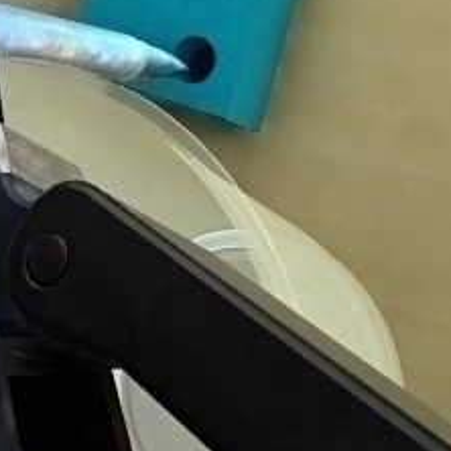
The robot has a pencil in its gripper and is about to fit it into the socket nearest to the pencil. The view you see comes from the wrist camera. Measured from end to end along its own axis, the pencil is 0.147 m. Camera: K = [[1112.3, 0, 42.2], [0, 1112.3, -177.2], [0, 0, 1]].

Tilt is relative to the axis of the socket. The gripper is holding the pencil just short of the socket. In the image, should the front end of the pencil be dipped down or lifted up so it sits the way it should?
down
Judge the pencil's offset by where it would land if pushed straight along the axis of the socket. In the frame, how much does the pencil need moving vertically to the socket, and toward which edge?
2.7 mm, toward the top edge
